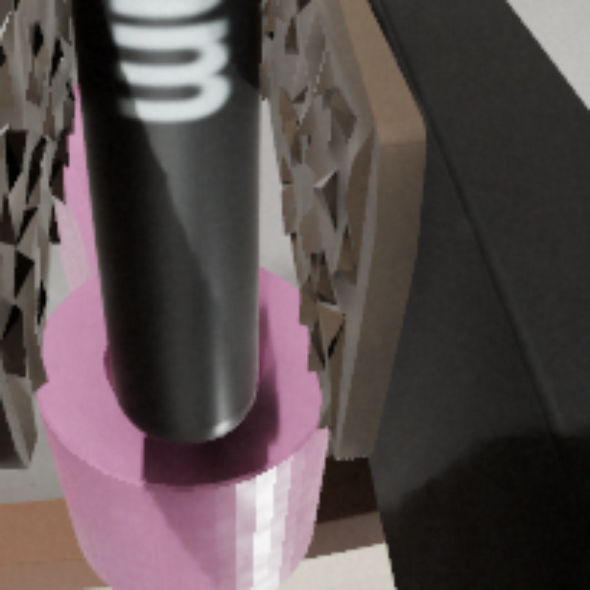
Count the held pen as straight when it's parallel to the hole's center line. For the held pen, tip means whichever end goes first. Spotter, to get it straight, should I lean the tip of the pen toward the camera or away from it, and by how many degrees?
Away from the camera, 6°

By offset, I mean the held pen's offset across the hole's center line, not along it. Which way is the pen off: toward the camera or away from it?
Toward the camera, 7.5 mm.
